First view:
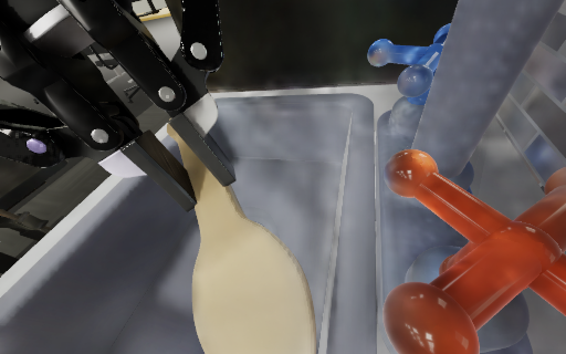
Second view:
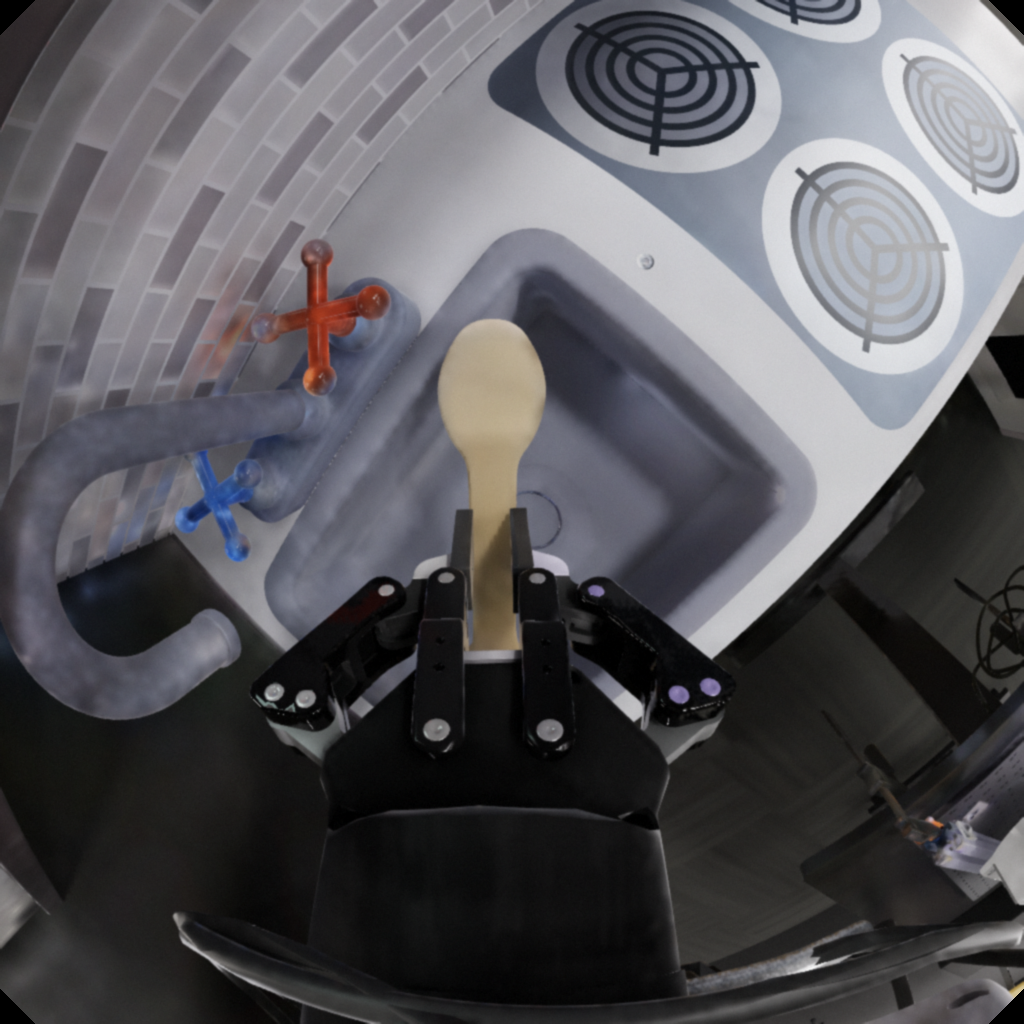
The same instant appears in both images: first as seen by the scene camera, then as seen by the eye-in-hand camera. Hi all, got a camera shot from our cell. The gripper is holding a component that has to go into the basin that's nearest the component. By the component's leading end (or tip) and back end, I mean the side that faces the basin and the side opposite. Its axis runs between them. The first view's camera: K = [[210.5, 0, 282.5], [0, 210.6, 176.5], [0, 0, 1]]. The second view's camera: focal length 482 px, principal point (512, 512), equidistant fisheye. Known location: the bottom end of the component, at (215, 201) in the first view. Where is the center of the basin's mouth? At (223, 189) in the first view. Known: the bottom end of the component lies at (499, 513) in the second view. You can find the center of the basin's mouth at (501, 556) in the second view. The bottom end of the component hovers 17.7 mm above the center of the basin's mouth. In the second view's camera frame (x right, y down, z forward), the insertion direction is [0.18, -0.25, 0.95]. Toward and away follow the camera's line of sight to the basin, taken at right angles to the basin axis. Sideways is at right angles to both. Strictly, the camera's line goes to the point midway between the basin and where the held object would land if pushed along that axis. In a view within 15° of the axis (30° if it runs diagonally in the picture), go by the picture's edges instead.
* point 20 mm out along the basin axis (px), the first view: (210, 168)
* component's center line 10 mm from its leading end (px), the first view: (203, 193)
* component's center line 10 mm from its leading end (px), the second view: (498, 516)
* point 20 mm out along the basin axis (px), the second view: (491, 572)
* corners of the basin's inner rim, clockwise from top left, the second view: (529, 247), (797, 495), (482, 769), (276, 595)
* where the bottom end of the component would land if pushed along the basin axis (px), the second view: (507, 503)
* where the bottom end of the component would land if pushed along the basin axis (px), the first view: (227, 220)

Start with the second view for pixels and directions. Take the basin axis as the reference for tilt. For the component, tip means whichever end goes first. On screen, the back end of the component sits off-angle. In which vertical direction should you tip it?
Down

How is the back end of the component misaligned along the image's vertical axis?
Tilted up

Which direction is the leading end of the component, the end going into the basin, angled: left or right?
left

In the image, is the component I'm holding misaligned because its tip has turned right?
No

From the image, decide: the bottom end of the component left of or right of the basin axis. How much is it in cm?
right, 0.28 cm

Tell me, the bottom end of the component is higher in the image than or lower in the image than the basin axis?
higher

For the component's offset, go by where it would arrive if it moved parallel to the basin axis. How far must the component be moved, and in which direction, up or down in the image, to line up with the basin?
25.1 mm down
